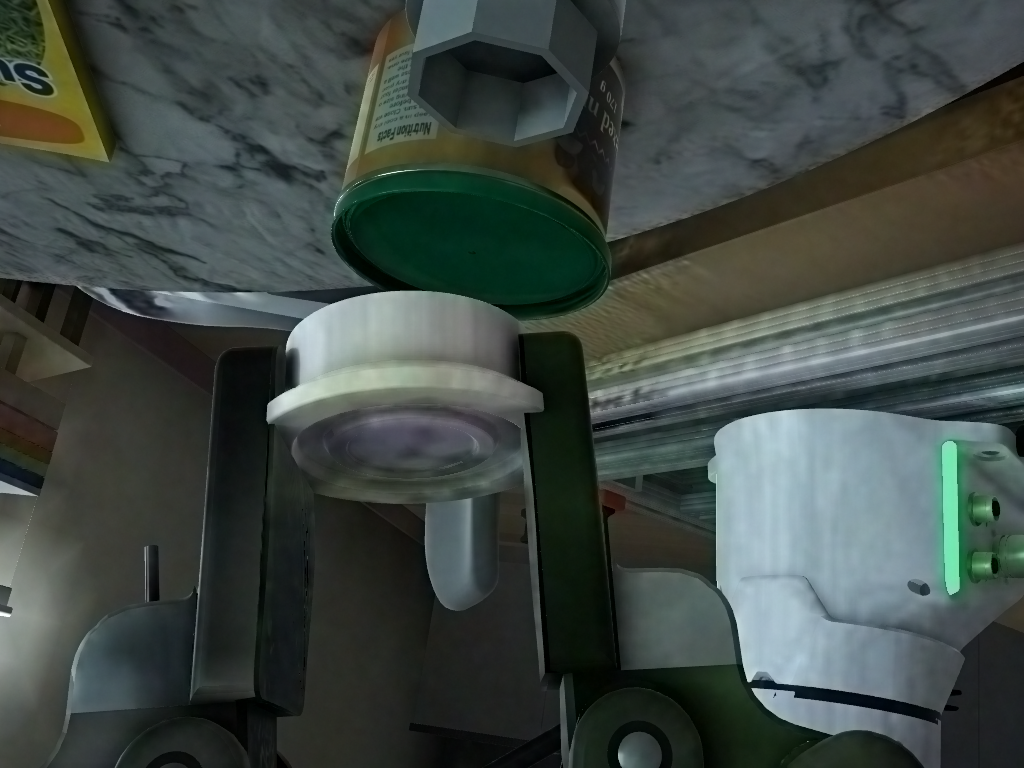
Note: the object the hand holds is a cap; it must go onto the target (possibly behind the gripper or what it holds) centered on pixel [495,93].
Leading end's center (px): [410, 350]
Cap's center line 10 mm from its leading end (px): [411, 428]
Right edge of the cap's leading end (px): [531, 353]
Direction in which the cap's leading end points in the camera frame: [-0.06, -0.90, 0.44]
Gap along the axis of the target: 35.1 mm
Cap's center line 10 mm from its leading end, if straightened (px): [395, 431]
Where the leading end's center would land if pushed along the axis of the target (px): [459, 97]

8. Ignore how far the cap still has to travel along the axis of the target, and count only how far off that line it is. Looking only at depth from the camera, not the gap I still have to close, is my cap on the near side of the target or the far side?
It's on the far side.

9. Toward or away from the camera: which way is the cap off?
Away from the camera

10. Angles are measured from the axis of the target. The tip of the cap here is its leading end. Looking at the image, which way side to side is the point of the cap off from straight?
Left

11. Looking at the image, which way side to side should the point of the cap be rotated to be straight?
Right

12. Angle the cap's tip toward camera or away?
toward

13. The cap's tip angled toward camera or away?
away
